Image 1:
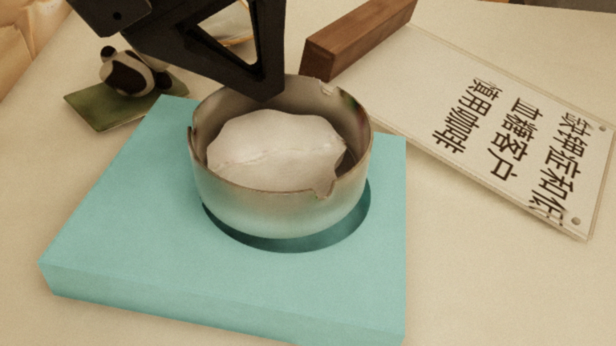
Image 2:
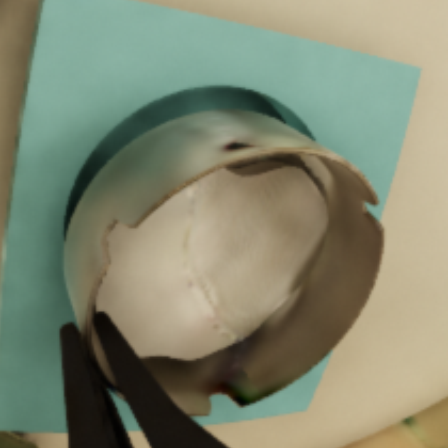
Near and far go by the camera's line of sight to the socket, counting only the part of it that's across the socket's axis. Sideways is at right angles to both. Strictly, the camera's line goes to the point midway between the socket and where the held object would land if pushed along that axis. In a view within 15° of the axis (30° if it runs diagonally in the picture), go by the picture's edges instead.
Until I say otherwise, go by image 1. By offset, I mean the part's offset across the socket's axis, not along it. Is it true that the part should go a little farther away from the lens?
No
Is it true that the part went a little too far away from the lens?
Yes
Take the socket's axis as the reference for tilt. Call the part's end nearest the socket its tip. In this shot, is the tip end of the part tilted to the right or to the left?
It's tilted to the right.
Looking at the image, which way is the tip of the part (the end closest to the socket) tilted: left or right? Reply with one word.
right
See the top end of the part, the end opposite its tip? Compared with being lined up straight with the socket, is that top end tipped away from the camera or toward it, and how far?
Toward the camera, 3 degrees.
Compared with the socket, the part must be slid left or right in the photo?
Right
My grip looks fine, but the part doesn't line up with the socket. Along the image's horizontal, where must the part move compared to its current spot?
To the right of it.
